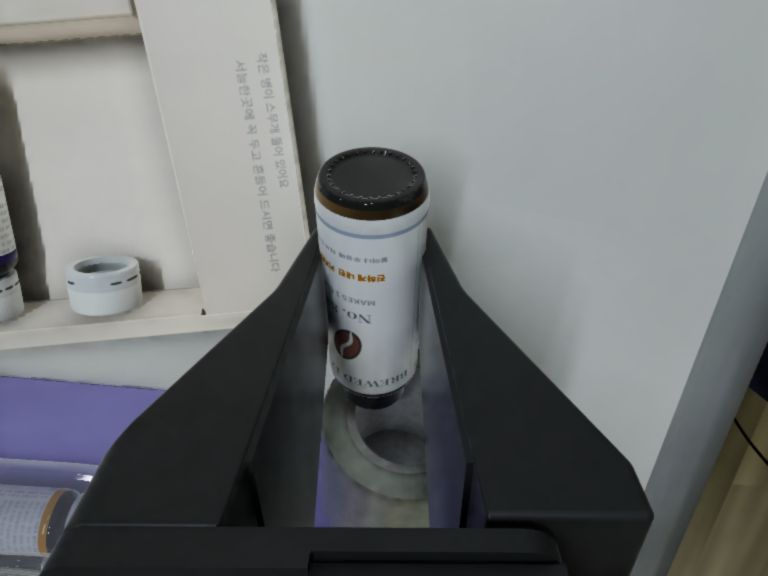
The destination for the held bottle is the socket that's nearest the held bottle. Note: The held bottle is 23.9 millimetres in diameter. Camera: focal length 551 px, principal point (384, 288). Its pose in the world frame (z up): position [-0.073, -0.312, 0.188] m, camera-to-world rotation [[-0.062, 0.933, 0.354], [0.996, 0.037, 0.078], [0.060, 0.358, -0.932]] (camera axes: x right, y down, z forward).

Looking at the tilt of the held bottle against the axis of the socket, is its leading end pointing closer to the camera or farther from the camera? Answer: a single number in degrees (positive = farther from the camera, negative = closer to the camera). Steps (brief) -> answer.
Leading end at (373, 383)
50 mm back along its center line: (372, 249)
If it were straight, that would be at (389, 266)
The difference has a component of 14.9 px farther from the camera
At about 3.26 px/mm, that's 14.9 / 3.26 = 4.6 mm
Its rear end leans asin(4.6 / 50) = 5° that way, so its leading end points closer to the camera
=> -5

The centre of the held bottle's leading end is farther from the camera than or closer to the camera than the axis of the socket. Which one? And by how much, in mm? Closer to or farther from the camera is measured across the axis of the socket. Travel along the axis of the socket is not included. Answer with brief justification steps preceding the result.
Leading end at (373, 383), socket at (406, 415)
Gap along the axis ≈ 6.0 mm
Pushed straight in, it lands at (372, 394)
Its miss has a component of 14.9 px farther from the camera
Scale that way ≈ 3.04 px/mm
Offset = 14.9 / 3.04 = 4.9 mm
=> Farther, 4.9 mm

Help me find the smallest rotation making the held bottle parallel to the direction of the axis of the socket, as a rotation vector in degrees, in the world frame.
[-2, 6, -4]

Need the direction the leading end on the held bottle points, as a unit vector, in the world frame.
[0.92, 0.07, -0.38]

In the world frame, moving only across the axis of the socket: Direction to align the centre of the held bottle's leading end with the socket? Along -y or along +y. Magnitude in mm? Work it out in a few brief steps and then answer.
Move right ≈ 10.8 mm, along [0.09, 0.98, 0.17]
Move farther from the camera ≈ -4.9 mm, along [-0.47, 0.19, -0.86]
y: 10.8 × 0.98 + -4.9 × 0.19 = 9.7 mm
=> +y, 9.7 mm

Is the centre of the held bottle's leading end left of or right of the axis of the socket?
Left

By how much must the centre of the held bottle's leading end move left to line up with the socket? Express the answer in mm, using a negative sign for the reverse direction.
-10.8

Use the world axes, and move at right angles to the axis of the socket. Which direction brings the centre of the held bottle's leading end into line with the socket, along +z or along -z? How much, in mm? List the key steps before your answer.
Move right ≈ 10.8 mm, along [0.09, 0.98, 0.17]
Move farther from the camera ≈ -4.9 mm, along [-0.47, 0.19, -0.86]
z: 10.8 × 0.17 + -4.9 × -0.86 = 6.1 mm
=> +z, 6.1 mm
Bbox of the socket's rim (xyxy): [355, 372, 456, 464]
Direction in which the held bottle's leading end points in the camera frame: [-0.01, 0.73, 0.69]
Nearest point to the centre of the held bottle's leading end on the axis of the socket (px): (408, 405)
